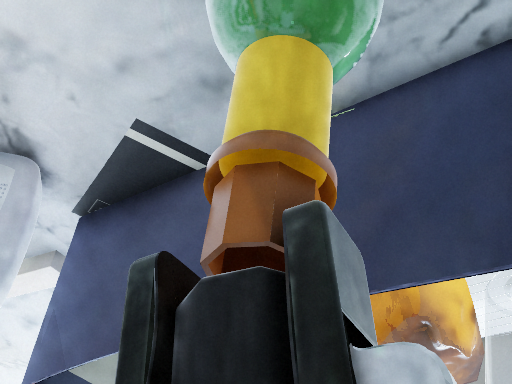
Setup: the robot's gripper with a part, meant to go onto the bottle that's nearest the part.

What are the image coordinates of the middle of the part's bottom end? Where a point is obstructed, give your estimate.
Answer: [253, 303]
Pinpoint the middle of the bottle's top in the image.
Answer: [259, 273]
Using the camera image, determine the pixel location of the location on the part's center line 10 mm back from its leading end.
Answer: [255, 356]
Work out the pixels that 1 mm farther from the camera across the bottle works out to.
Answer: 2.8
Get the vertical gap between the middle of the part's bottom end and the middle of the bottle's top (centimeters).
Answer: 0.62
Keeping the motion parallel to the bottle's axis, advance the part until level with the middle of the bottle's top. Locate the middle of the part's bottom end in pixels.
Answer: [257, 273]
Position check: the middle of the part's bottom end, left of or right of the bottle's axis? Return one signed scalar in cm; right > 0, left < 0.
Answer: -0.05
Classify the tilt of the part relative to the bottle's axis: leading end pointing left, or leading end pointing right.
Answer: Left
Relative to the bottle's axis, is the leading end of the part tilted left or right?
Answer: Left
